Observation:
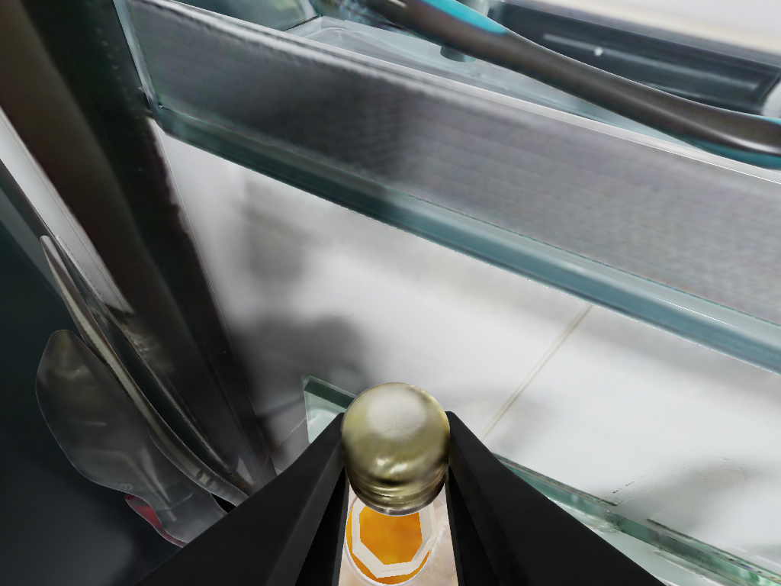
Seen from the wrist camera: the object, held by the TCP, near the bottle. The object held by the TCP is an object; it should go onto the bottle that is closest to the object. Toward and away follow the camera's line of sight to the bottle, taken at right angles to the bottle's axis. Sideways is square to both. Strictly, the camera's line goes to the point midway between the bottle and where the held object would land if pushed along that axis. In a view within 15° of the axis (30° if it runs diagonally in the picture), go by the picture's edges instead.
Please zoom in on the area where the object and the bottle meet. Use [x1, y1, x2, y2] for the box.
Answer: [240, 296, 530, 586]
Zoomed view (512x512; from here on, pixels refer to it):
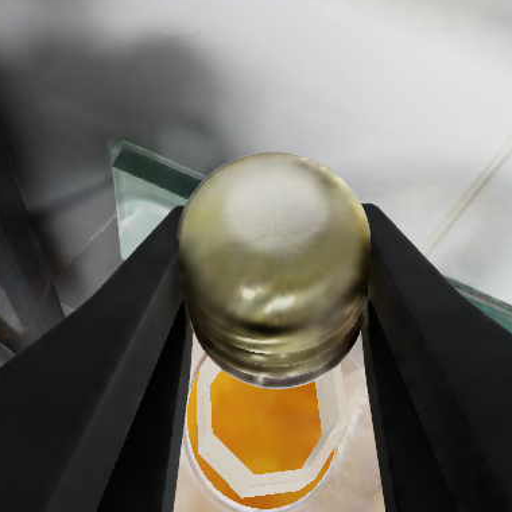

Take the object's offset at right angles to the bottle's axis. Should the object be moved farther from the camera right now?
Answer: No

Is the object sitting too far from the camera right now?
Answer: Yes

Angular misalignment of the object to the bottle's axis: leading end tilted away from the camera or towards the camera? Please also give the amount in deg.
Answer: Towards, 1°

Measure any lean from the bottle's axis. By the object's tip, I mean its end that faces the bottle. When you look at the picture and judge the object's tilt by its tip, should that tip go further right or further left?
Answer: The tip should go further left.

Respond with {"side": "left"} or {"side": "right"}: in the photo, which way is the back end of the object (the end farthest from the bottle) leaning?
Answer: {"side": "left"}
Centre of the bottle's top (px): (274,392)
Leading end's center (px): (276,289)
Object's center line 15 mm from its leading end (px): (276,245)
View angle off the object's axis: 23°
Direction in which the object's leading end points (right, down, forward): [0.01, 0.73, 0.69]

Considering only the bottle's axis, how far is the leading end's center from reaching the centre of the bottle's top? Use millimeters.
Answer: Hard to tell from nearly end-on: probably 0 to 12 mm. A look from the side would settle it.
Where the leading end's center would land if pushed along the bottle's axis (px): (273,297)
